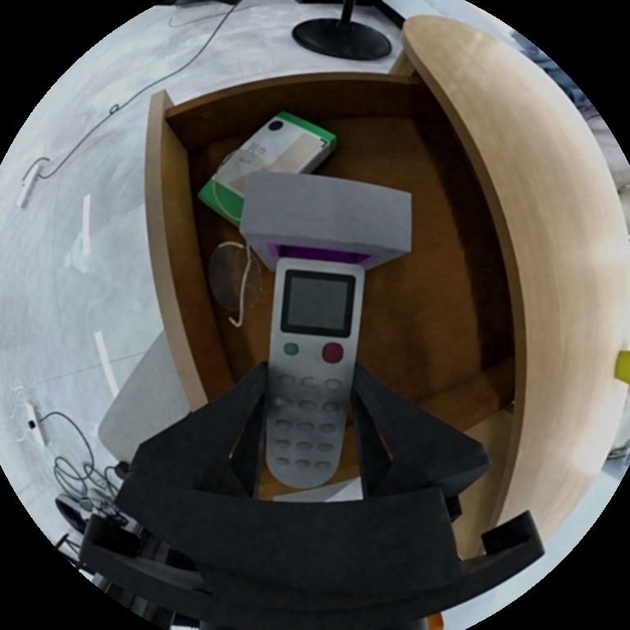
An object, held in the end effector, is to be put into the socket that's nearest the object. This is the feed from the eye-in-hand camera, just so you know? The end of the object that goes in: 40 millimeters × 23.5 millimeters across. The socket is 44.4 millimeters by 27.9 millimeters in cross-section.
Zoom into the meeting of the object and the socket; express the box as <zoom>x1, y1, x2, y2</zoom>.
<zoom>150, 150, 490, 490</zoom>
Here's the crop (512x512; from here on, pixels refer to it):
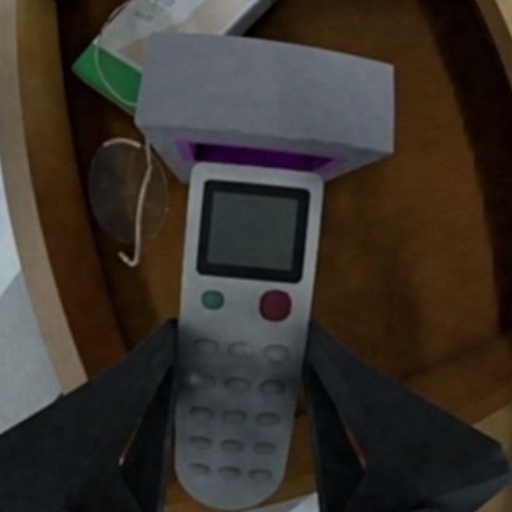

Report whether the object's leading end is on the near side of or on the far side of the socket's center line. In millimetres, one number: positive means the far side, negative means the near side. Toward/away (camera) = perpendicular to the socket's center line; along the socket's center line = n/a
-0.2

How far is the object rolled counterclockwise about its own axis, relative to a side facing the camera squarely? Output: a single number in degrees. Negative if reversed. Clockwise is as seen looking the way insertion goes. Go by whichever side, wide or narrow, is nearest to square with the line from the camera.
-1

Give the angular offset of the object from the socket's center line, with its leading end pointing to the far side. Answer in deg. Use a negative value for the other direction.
0

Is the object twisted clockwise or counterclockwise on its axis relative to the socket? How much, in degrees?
Counterclockwise, 5 degrees

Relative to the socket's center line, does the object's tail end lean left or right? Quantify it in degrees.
0 degrees

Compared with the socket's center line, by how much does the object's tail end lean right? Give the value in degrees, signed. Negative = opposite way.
0

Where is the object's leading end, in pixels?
[257, 173]

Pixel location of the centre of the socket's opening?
[257, 158]

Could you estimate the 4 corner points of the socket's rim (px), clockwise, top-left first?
[188, 142], [334, 159], [311, 172], [194, 160]

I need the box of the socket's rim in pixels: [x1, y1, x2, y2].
[188, 142, 334, 172]

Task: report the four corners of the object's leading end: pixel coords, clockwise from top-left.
[193, 161], [322, 174], [309, 184], [203, 174]

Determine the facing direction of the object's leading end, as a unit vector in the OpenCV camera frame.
[0.09, -0.99, -0.04]

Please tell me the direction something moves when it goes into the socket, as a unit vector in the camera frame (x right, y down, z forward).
[0.09, -0.99, -0.05]

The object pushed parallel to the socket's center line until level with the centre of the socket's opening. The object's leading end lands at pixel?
[258, 158]

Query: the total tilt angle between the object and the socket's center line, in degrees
0 degrees
